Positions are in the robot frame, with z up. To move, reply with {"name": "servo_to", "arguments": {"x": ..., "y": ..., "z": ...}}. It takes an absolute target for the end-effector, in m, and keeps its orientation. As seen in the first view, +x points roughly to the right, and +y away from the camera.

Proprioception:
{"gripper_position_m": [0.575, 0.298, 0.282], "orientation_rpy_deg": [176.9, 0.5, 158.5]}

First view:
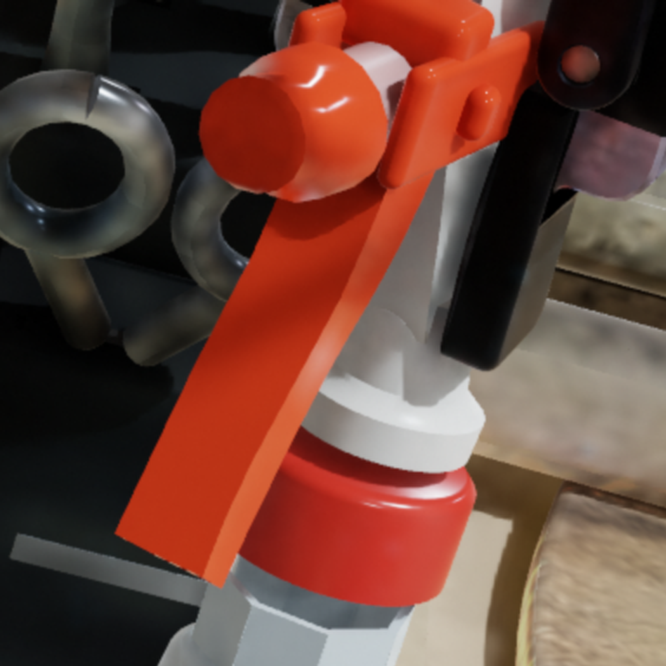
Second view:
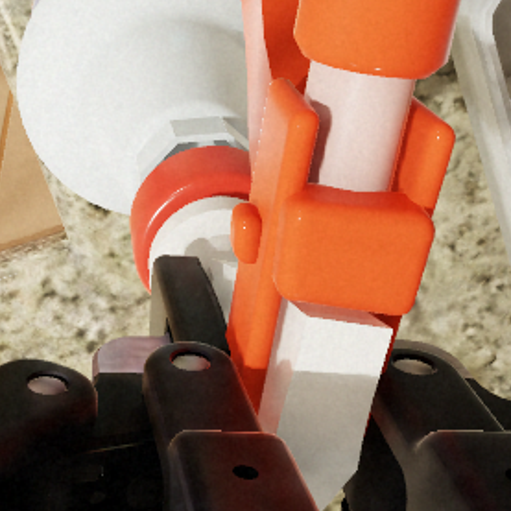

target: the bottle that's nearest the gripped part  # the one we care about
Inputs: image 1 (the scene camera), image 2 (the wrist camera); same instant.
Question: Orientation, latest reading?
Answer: [176.9, 0.5, 158.5]
